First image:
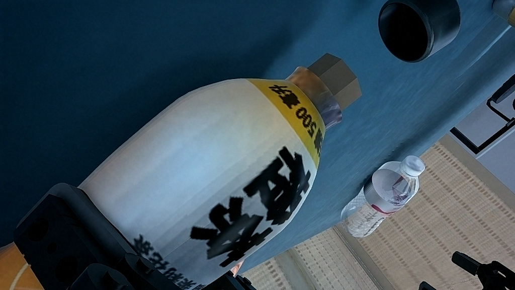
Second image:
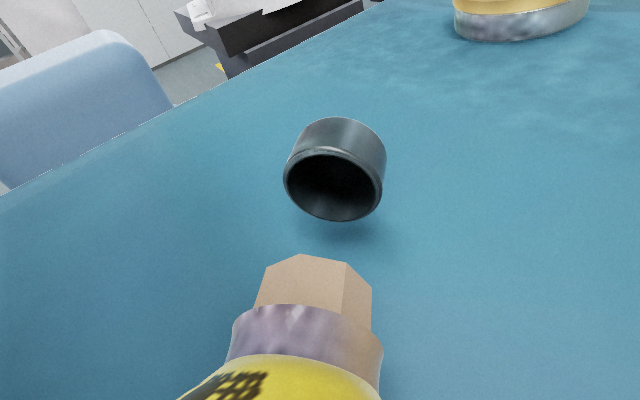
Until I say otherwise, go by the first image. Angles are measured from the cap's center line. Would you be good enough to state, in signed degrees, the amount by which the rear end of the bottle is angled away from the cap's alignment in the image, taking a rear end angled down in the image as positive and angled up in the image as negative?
+6°

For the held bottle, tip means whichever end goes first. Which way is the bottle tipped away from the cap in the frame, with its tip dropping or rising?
rising

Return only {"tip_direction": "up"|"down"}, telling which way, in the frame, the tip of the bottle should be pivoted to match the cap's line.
{"tip_direction": "down"}

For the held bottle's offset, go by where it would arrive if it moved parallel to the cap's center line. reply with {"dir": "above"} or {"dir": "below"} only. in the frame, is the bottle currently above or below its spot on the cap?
{"dir": "below"}

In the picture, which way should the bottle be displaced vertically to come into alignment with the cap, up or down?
Up

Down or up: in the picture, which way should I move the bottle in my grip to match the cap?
up

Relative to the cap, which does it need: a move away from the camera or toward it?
toward

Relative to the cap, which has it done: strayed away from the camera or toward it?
away

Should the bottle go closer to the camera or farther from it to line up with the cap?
Closer

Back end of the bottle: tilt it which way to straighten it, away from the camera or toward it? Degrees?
Toward the camera, 4°

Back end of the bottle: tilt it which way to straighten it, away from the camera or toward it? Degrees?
Toward the camera, 4°
